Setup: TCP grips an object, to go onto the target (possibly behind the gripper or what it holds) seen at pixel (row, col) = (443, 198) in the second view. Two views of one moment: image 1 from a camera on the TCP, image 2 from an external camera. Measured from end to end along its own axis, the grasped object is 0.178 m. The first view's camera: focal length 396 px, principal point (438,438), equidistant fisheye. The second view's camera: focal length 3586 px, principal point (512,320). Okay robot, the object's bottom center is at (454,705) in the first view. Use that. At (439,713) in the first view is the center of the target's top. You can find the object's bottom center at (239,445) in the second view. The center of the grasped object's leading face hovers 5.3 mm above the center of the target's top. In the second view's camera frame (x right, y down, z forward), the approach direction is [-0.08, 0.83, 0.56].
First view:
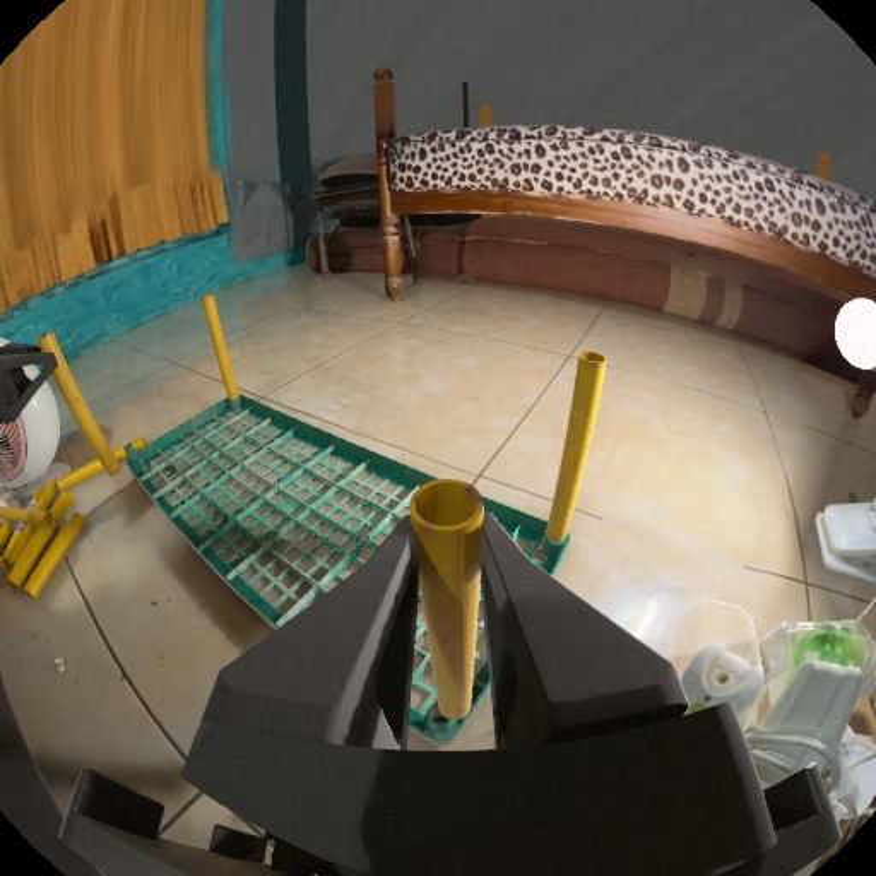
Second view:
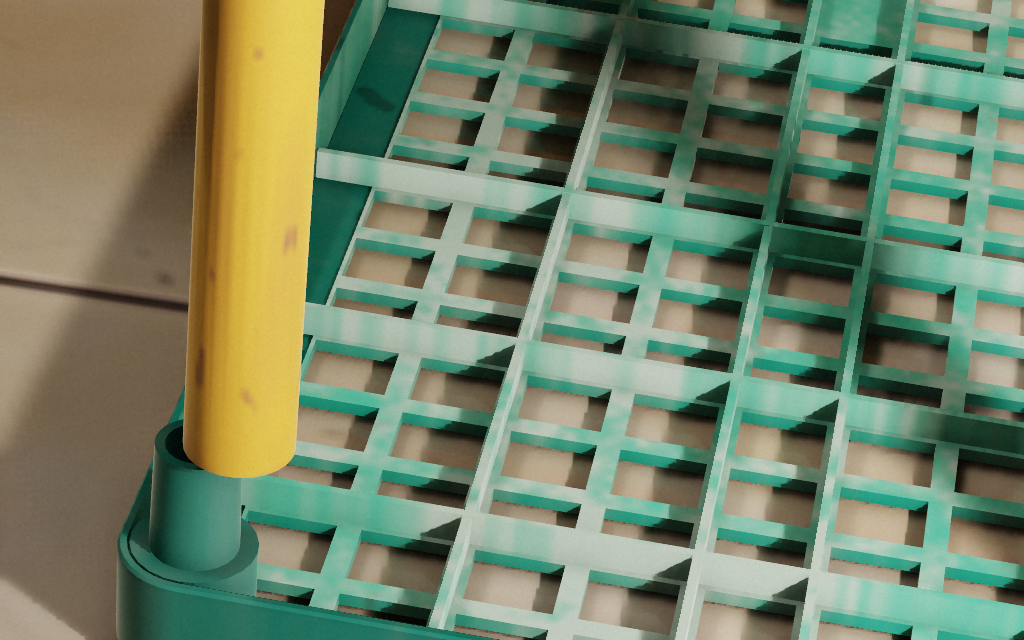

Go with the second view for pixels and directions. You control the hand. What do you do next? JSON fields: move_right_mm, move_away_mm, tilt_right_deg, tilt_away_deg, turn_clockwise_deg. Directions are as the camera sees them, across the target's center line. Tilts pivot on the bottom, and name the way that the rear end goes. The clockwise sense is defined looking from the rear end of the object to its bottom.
{"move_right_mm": -7.0, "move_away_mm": 7.2, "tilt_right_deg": 0, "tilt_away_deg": -1, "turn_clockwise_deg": 0}
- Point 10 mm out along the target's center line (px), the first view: (439,709)
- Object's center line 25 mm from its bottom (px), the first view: (454,693)
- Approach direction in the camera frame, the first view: [0.03, 0.82, 0.57]
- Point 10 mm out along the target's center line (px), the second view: (200,397)
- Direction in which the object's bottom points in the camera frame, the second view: [-0.09, 0.84, 0.54]
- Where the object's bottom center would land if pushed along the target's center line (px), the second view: (237,469)
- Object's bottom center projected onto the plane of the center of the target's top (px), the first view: (454,707)

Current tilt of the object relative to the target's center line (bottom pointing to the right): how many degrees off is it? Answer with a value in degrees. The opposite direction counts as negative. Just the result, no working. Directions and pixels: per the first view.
+0.9

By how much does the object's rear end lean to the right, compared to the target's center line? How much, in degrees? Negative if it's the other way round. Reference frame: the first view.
-0.9
